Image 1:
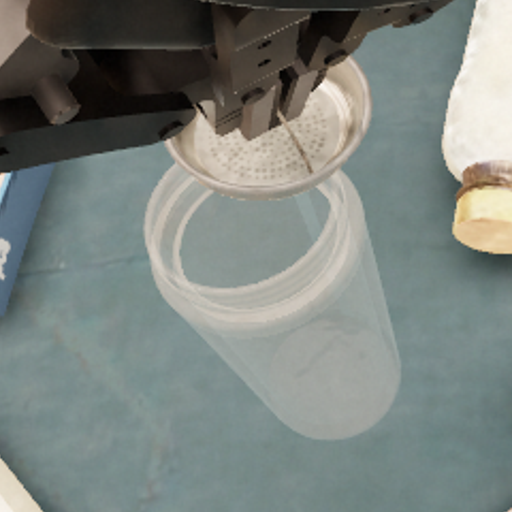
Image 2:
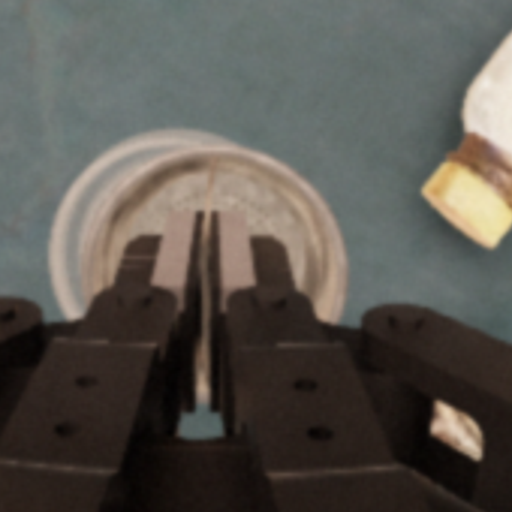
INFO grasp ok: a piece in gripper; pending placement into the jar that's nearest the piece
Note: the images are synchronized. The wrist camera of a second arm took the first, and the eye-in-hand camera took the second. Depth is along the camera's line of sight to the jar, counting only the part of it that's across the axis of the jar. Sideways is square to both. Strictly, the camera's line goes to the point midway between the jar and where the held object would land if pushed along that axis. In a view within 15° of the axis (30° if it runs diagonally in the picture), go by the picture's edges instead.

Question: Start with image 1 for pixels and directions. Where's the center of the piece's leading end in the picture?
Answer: (267, 131)
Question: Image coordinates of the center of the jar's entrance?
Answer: (238, 206)
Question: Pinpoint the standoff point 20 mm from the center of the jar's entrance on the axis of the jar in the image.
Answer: (221, 175)
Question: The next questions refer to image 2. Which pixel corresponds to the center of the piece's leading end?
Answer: (214, 263)
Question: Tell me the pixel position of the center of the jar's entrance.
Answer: (161, 257)
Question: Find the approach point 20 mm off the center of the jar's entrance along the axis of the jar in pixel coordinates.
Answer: (146, 261)
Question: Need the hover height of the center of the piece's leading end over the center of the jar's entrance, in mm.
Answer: 27.0 mm
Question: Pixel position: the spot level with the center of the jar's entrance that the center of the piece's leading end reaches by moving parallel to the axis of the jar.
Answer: (227, 258)
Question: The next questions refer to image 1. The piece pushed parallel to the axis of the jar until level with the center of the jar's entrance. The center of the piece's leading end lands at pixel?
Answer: (286, 177)
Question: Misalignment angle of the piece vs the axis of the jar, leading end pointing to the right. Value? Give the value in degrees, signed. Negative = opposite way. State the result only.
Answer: -7.6
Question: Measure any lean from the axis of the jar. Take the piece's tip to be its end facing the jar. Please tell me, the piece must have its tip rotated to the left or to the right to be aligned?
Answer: To the right.
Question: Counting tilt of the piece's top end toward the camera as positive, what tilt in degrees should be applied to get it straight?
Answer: -8.2°
